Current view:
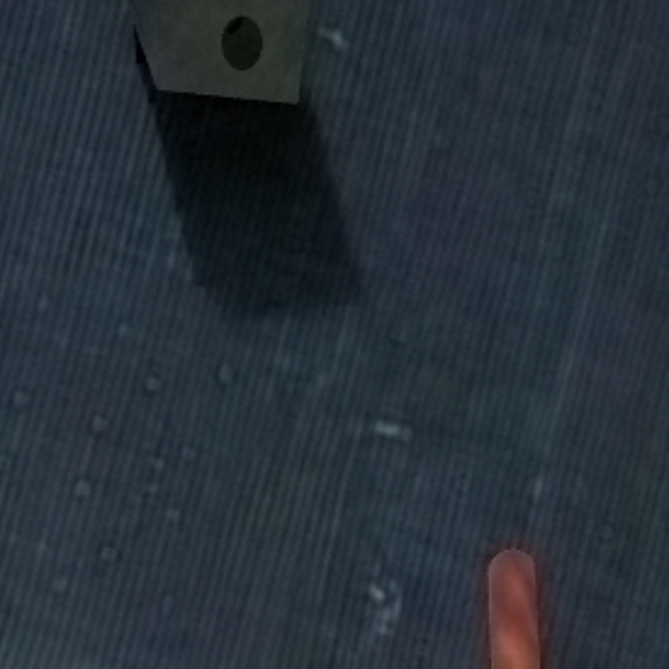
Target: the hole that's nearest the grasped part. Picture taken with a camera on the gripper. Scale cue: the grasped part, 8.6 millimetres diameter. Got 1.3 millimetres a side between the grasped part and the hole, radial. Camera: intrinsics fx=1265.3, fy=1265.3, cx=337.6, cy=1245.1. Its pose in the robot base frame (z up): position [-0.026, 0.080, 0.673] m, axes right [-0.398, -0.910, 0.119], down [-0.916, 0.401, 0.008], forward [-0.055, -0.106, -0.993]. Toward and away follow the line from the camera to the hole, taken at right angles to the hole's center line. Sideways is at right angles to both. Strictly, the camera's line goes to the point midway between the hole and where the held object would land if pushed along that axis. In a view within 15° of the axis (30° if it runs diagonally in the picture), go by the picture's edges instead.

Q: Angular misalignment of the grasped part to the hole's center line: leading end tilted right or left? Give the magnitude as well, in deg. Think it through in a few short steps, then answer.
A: Leading end at (510, 568)
10 mm back along its center line: (512, 605)
If it were straight, that would be at (526, 603)
The difference has a component of 13.8 px left
At about 5.76 px/mm, that's 13.8 / 5.76 = 2.4 mm
Its back end leans asin(2.4 / 10) = 14° that way, so its leading end points right
Answer: right, 14 degrees

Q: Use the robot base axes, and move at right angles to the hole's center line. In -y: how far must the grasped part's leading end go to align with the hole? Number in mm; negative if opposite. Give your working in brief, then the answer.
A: Move right ≈ -7.3 mm, along [0.02, -0.91, 0.41]
Move away from the camera ≈ 0.6 mm, along [-0.50, -0.36, -0.79]
y: -7.3 × -0.91 + 0.6 × -0.36 = 6.4 mm
Answer: -6.4

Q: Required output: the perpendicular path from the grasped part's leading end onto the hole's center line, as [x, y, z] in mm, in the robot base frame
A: [-0.4, 6.4, -3.4]

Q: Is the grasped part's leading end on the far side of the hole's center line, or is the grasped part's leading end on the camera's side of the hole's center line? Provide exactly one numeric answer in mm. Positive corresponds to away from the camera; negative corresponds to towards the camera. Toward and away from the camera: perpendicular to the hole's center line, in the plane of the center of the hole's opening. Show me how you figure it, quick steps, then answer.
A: Leading end at (510, 568), hole at (241, 43)
Gap along the axis ≈ 228.3 mm
Pushed straight in, it lands at (264, 22)
Its miss has a component of 2.5 px towards the camera
Scale that way ≈ 4.57 px/mm
Offset = 2.5 / 4.57 = 0.5 mm
Answer: -0.5

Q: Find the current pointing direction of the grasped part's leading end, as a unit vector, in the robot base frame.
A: [0.80, -0.43, -0.42]

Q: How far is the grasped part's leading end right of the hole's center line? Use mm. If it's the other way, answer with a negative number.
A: 7.3

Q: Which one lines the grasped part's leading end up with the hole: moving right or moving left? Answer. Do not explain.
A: left

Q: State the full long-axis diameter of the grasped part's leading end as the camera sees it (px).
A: 47 px

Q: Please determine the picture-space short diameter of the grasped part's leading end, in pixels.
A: 40 px

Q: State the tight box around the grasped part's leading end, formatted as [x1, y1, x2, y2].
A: [487, 548, 534, 589]

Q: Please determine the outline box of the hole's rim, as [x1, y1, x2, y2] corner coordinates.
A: [221, 16, 262, 70]

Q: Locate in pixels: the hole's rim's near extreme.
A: (231, 19)

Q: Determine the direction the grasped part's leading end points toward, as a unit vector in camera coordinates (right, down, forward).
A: [0.03, -0.91, 0.42]

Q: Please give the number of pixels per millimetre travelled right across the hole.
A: 4.0

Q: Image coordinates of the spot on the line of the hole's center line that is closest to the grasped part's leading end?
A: (476, 592)
